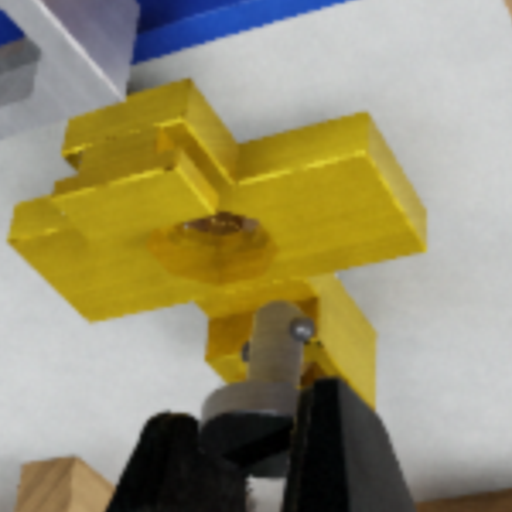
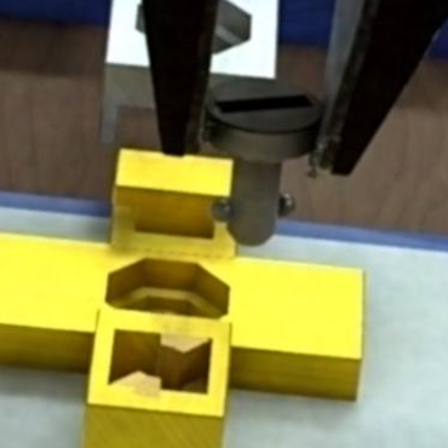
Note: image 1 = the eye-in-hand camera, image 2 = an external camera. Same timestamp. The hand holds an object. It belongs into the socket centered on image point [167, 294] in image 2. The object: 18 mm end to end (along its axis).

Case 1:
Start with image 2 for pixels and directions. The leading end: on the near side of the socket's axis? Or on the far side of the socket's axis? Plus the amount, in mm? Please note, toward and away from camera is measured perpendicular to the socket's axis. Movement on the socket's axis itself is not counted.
Near side, 1.4 mm
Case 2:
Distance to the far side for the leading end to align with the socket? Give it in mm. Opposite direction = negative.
+1.4
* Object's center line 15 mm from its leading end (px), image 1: [267, 421]
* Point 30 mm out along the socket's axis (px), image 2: [188, 82]
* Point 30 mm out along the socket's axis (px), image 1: [187, 473]
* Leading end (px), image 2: [249, 239]
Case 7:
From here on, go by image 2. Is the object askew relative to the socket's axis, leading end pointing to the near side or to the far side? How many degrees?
Near side, 4 degrees
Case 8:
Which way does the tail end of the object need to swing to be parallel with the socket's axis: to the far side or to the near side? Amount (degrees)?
Near side, 4 degrees
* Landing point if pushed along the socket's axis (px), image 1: [286, 239]
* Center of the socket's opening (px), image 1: [212, 247]
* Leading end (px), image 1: [281, 309]
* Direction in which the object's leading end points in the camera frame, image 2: [-0.09, 0.87, 0.48]
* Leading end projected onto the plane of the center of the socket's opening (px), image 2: [241, 308]
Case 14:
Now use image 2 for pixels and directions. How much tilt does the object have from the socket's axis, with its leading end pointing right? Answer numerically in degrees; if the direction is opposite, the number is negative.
0
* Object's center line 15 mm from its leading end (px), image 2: [260, 128]
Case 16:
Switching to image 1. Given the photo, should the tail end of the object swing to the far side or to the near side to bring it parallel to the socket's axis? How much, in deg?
Far side, 3 degrees
